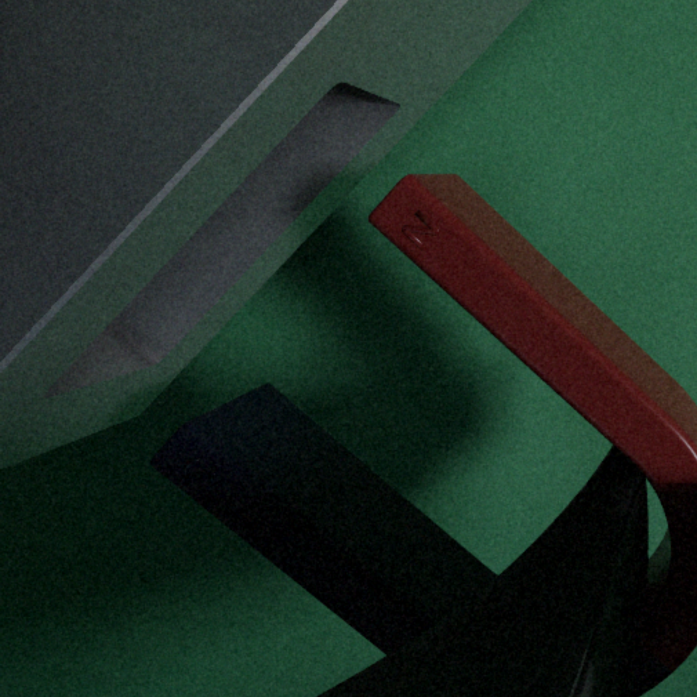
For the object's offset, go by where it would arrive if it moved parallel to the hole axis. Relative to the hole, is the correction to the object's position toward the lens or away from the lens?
Toward the lens

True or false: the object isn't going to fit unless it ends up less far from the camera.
True
